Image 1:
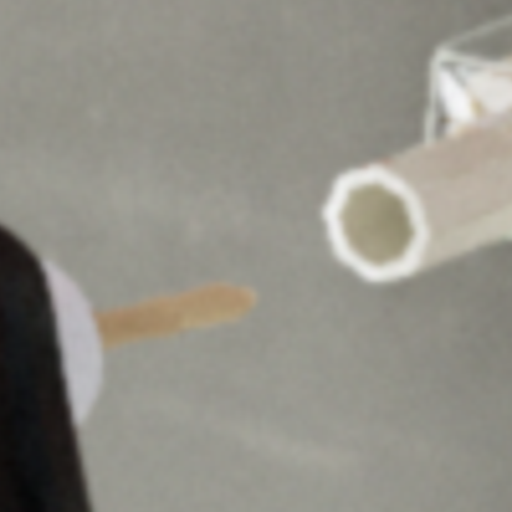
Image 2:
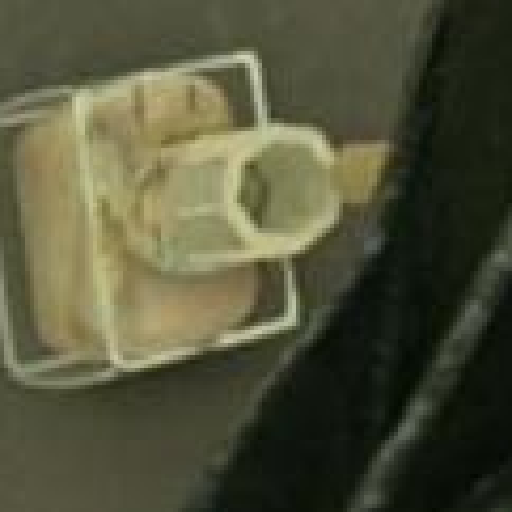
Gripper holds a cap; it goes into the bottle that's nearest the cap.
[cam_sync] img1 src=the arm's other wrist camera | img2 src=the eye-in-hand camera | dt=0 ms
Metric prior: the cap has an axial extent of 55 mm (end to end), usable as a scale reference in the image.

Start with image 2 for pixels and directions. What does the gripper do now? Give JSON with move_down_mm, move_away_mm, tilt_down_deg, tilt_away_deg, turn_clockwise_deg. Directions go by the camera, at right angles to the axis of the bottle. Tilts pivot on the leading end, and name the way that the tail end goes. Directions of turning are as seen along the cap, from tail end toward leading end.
{"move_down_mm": 0.0, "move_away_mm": 2.0, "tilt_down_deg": 0, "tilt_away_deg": -7, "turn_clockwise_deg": 0}
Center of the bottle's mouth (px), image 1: (376,224)
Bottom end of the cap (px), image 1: (246,296)
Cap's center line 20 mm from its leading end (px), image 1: (91,333)
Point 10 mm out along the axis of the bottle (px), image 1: (307,251)
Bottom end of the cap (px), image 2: (336,178)
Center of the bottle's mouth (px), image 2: (283,188)
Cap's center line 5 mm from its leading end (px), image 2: (365,171)
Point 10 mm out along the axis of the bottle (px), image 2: (324,180)
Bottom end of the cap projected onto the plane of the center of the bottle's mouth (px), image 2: (261,193)
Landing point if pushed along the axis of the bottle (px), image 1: (374,245)
